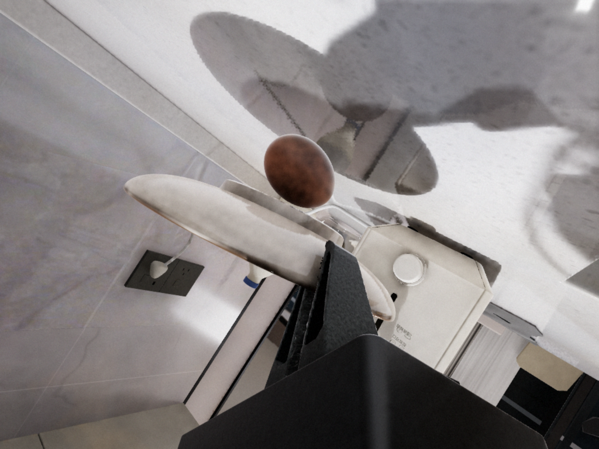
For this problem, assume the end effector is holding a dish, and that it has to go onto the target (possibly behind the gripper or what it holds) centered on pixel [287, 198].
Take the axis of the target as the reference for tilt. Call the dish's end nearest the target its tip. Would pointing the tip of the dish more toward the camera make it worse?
No

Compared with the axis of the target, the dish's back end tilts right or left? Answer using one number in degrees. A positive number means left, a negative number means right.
-6

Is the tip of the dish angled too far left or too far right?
Too far left

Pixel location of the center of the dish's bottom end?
(286, 210)

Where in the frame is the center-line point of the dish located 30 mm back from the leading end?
(265, 250)

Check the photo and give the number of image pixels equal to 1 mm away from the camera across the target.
0.1

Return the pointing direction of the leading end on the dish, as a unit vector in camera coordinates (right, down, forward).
[0.45, -0.89, 0.07]

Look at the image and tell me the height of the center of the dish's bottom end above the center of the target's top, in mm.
7.3 mm

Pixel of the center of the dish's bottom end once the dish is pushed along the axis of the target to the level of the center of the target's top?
(291, 201)

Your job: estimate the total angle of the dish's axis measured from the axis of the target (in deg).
7°
